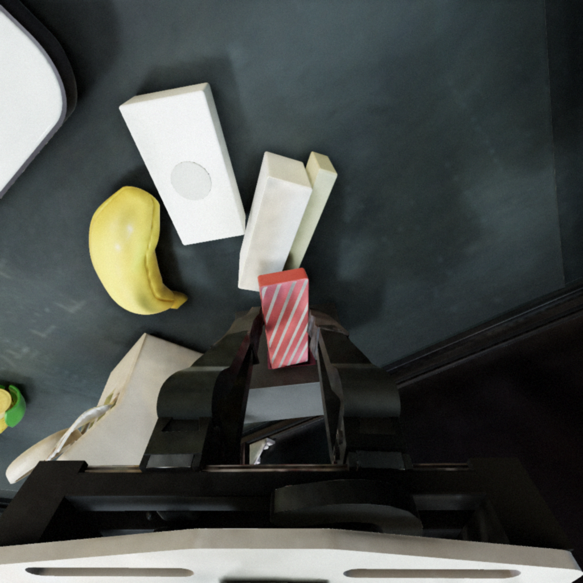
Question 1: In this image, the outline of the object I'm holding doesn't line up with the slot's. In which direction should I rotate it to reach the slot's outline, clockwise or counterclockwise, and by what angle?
Clockwise, 7.7°.

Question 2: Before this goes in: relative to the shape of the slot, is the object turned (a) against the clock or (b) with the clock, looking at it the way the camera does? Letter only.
a

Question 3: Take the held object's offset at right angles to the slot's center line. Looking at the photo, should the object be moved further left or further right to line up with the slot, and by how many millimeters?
Further right, 2 mm

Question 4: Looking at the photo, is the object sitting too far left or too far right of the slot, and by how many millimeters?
Too far left, 2 mm

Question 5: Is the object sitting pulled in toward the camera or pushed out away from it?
Pulled in toward the camera, 3 mm.

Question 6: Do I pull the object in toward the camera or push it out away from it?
Push it out away from the camera, 3 mm.

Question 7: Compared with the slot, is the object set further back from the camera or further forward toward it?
Further forward

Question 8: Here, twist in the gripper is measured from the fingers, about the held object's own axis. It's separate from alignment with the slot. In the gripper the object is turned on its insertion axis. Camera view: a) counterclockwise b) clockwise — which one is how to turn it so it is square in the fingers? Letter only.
b
